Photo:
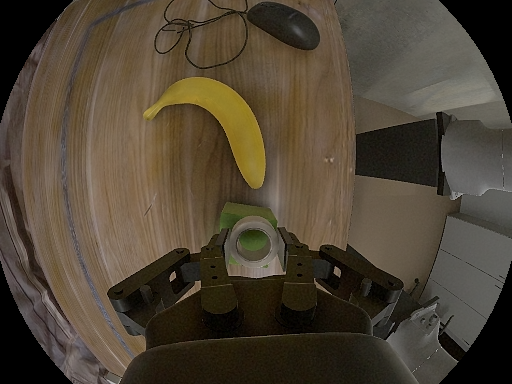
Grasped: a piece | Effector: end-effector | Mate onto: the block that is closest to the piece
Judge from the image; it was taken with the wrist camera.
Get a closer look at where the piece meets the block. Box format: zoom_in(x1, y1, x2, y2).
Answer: zoom_in(160, 140, 300, 280)
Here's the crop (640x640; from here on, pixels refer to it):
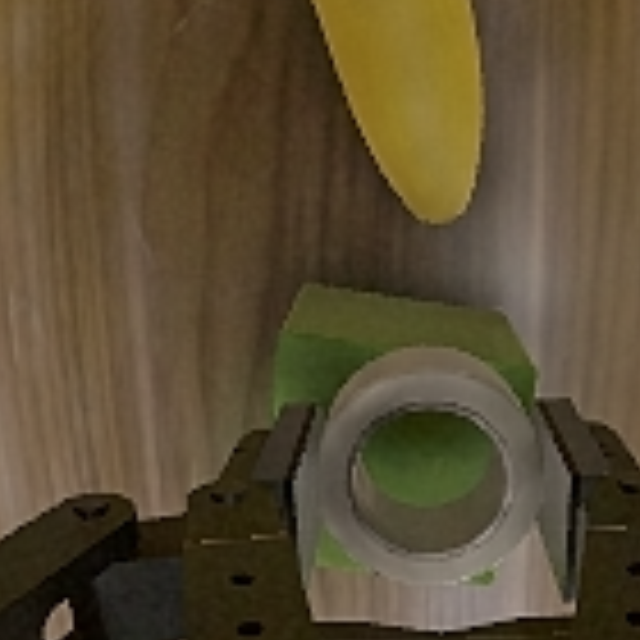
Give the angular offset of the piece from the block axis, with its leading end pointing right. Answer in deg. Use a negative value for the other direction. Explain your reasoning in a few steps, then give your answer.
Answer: Leading end at [426, 443]
20 mm back along its center line: [429, 477]
If it were straight, that would be at [431, 488]
The difference has a component of 1.4 px left
At about 5.79 px/mm, that's 1.4 / 5.79 = 0.2 mm
Its back end leans asin(0.2 / 20) = 1° that way, so its leading end points right
So: 1
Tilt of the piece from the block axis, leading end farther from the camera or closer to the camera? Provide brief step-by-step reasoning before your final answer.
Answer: If it were straight, the piece would be seen about 23° from end-on
It's seen about 17° from end-on
Its back end leans 23 - 17 = 6° closer to the camera, so its leading end points farther from the camera
So: farther
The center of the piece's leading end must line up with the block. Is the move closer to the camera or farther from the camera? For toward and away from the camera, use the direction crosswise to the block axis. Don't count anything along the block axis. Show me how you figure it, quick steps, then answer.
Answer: Leading end at [426, 443], block at [391, 470]
Gap along the axis ≈ 11.9 mm
Pushed straight on, it lands at [423, 422]
Its miss has a component of 47.0 px closer to the camera
Scale that way ≈ 4.32 px/mm
Offset = 47.0 / 4.32 = 10.9 mm
So: farther
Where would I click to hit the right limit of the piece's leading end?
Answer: [526, 437]
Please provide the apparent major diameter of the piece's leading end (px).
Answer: 202 px
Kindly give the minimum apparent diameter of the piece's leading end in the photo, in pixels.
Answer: 190 px
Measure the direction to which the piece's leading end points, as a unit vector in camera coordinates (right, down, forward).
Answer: [-0.04, -0.05, 1.00]
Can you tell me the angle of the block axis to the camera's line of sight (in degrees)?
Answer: 25°
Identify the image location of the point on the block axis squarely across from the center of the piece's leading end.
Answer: [392, 495]
